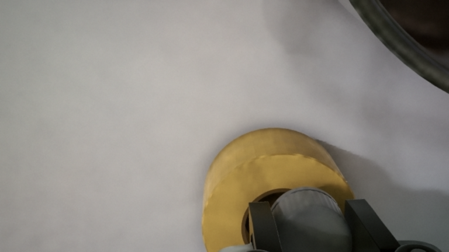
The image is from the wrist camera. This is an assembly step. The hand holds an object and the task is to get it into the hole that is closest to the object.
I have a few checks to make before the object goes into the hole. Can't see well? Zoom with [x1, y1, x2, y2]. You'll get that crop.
[200, 42, 410, 252]
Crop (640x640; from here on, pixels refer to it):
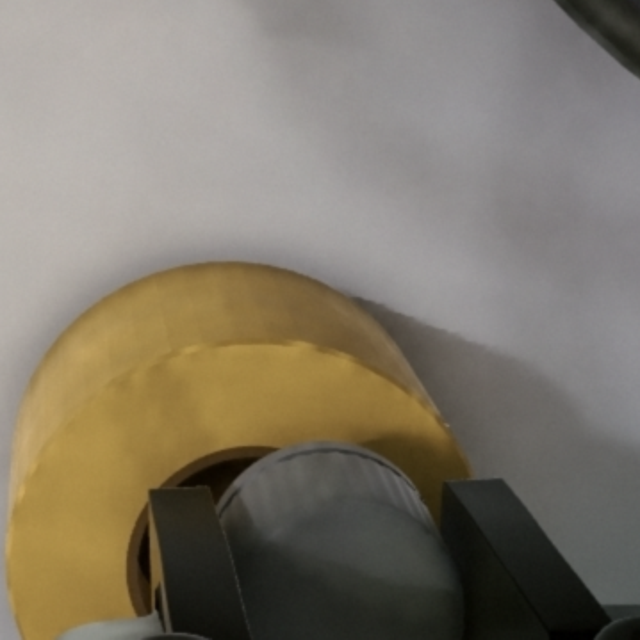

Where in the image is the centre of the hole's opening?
(247, 565)

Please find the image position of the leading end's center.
(317, 558)

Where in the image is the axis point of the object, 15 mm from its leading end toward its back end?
(340, 619)

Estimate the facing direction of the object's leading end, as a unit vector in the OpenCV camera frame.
[0.00, -0.24, 0.97]

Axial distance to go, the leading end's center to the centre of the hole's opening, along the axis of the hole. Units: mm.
15.2 mm

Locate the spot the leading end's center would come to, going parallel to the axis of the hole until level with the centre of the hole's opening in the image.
(297, 499)

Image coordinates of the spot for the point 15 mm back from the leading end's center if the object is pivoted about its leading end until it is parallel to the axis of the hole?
(342, 627)

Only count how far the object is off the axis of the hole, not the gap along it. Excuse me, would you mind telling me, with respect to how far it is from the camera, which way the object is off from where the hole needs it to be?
Too near the camera

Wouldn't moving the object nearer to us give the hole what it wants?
No

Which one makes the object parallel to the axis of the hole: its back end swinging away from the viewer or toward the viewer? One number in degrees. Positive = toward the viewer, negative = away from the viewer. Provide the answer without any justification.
-4

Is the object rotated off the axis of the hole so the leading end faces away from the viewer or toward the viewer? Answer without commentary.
Away
